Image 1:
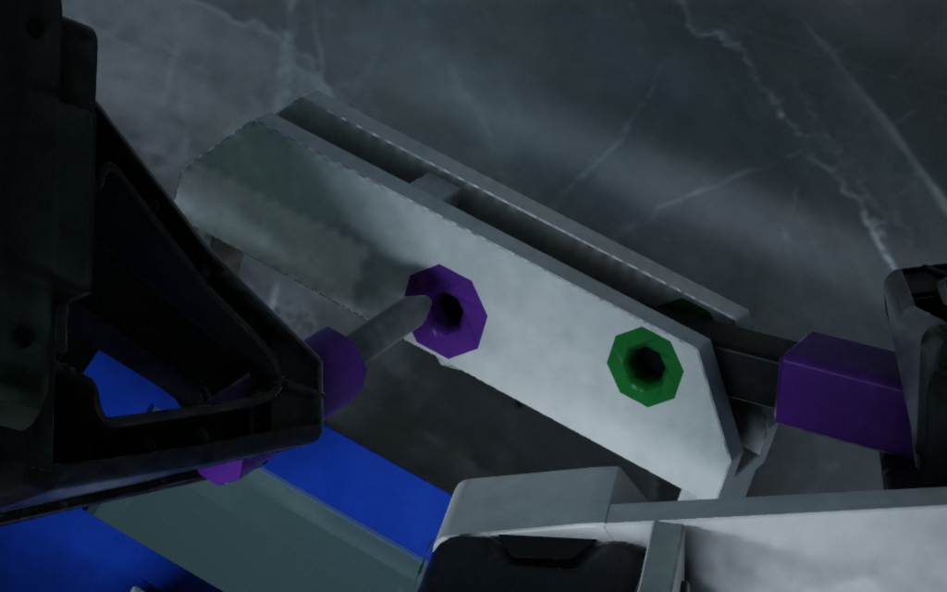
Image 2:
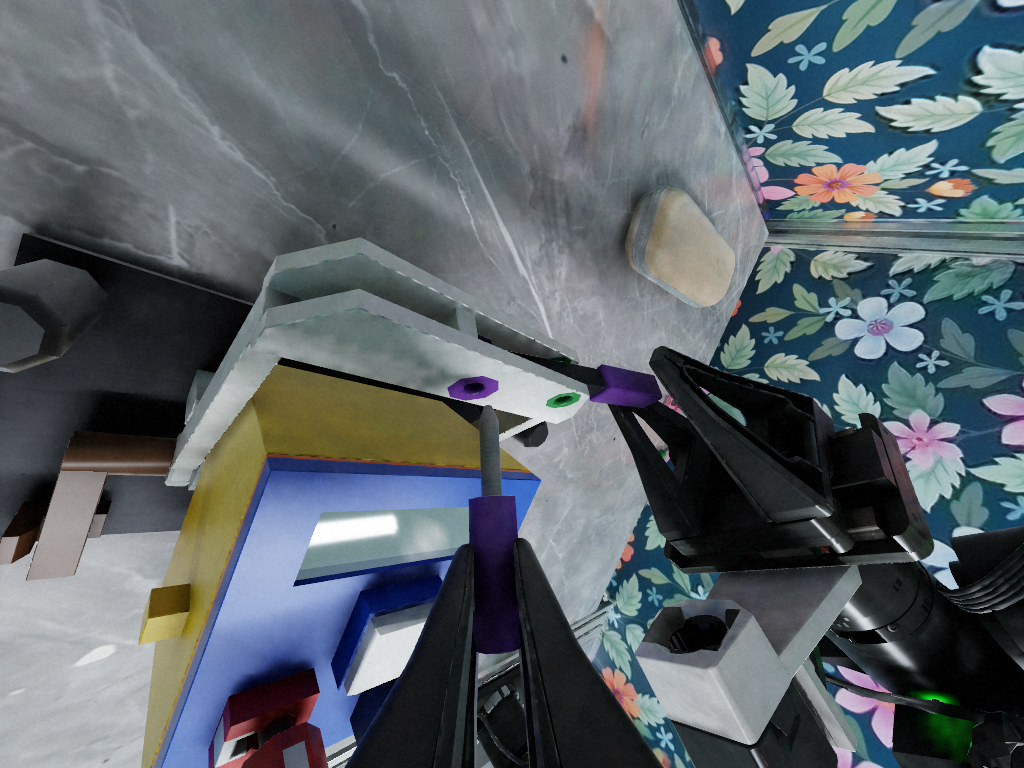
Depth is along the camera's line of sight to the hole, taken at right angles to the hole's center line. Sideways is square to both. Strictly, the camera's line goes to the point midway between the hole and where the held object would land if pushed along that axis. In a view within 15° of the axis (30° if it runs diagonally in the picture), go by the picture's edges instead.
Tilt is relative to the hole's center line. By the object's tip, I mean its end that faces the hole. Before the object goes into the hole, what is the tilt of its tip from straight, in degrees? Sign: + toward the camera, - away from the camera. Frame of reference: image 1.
+6°
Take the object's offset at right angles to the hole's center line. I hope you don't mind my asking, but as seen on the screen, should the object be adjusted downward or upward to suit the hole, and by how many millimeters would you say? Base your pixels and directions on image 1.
Downward, 3.3 mm
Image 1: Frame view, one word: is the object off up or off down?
up
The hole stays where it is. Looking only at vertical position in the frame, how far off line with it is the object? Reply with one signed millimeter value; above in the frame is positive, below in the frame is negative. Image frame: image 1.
+3.3 mm
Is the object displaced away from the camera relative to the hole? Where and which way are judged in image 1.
No
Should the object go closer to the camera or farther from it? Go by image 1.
Farther
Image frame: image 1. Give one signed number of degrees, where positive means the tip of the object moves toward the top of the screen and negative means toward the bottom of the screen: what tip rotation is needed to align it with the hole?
-2
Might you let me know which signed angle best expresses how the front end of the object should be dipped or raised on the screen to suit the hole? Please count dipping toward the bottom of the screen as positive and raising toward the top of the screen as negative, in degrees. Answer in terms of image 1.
+2°
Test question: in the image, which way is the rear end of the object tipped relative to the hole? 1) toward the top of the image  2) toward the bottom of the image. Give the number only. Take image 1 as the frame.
2
